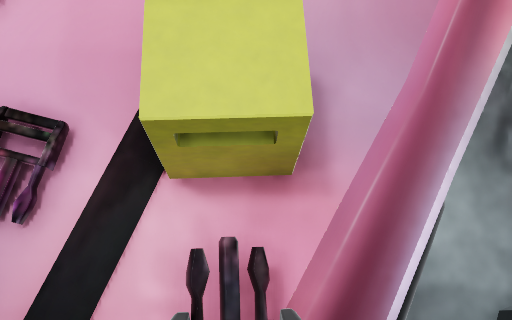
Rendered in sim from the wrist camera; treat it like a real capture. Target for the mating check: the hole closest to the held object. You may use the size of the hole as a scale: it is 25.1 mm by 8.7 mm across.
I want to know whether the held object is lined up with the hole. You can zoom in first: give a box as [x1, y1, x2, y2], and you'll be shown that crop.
[50, 40, 330, 320]
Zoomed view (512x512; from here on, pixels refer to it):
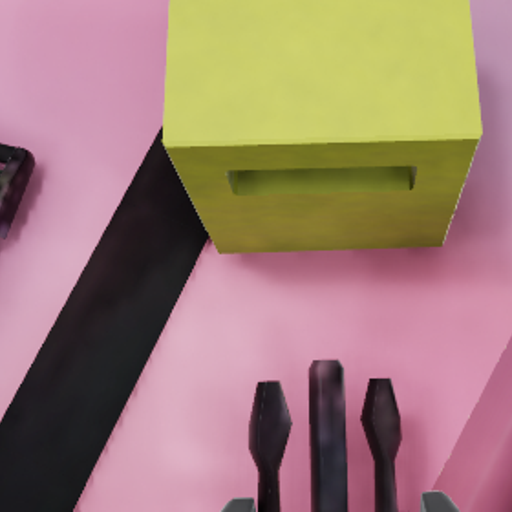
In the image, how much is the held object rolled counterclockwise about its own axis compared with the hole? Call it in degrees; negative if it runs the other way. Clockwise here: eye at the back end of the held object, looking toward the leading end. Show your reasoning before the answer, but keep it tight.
Across its leading end, its midline runs from (311, 360) to (339, 359)
Matched to the hole, that would run from (310, 360) to (341, 359)
So it's rolled about 27° clockwise
So: -27
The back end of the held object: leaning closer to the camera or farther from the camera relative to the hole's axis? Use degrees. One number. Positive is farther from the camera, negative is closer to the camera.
7
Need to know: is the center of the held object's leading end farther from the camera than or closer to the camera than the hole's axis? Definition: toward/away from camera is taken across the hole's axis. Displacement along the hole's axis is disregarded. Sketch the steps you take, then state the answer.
Leading end at (326, 360), hole at (322, 181)
Gap along the axis ≈ 22.8 mm
Pushed straight in, it lands at (322, 201)
Its miss has a component of 20.7 px farther from the camera
Scale that way ≈ 2.69 px/mm
Offset = 20.7 / 2.69 = 7.7 mm
So: Farther
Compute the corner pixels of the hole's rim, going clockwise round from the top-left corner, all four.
(224, 170), (418, 165), (413, 190), (233, 195)
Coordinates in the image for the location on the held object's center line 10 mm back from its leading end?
(327, 437)
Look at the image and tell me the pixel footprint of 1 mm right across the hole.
7.4
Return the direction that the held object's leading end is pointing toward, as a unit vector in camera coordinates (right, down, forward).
[-0.04, -0.98, 0.22]
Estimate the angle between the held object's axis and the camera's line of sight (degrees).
87
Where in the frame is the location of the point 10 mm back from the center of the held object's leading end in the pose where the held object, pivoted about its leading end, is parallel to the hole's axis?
(327, 436)
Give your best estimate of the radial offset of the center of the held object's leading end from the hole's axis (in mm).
7.7
